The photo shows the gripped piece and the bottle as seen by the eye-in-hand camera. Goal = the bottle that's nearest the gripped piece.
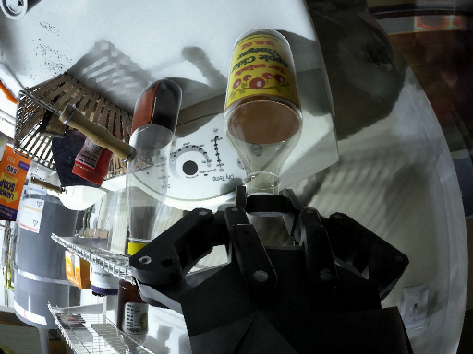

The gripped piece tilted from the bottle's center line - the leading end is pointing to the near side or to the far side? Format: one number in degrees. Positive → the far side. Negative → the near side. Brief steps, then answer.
If it were straight, the gripped piece would be seen about 74° from end-on
It's seen about 79° from end-on
Its tail end leans 79 - 74 = 5° to the far side, so its leading end points to the near side
=> -5
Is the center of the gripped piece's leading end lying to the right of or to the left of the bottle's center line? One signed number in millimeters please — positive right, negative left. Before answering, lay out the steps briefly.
Leading end at (267, 198), bottle at (262, 197)
Gap along the axis ≈ 1.5 mm
Pushed straight on, it lands at (267, 196)
Its miss has a component of 5.3 px right
Scale that way ≈ 1.35 px/mm
Offset = 5.3 / 1.35 = 3.9 mm
=> 3.9
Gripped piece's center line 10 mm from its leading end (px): (267, 211)
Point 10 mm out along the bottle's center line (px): (261, 210)
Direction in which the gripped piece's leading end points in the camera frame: [0.05, -0.95, 0.29]
